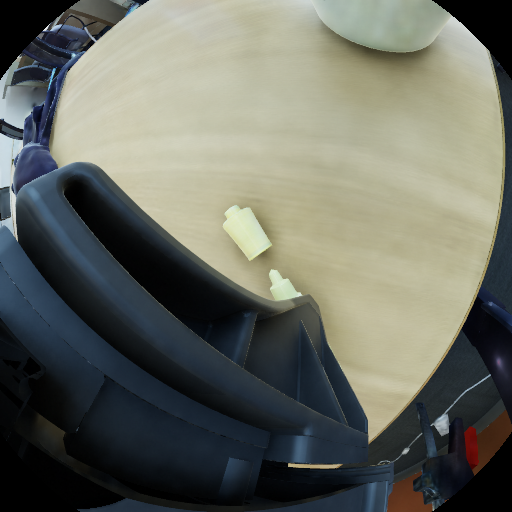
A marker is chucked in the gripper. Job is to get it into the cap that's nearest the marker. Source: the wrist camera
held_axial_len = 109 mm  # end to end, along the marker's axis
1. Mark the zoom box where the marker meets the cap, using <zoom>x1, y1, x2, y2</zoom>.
<zoom>220, 210, 320, 310</zoom>
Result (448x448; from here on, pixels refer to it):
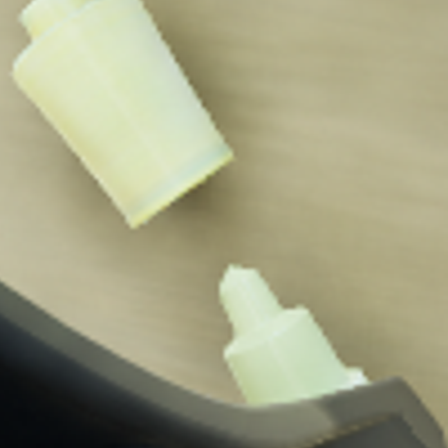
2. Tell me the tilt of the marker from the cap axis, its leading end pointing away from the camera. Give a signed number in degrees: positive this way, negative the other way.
+1
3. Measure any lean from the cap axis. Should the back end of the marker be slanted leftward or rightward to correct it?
It should be slanted rightward.
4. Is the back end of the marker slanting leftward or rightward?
It slants leftward.
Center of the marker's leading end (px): x=228, y=266
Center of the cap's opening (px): x=184, y=192
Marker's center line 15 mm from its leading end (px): x=288, y=373
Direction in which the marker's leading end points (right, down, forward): [-0.49, -0.87, 0.03]
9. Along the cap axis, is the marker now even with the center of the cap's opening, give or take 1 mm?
No
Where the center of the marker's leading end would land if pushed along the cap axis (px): x=179, y=195
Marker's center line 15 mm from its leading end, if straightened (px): x=298, y=366
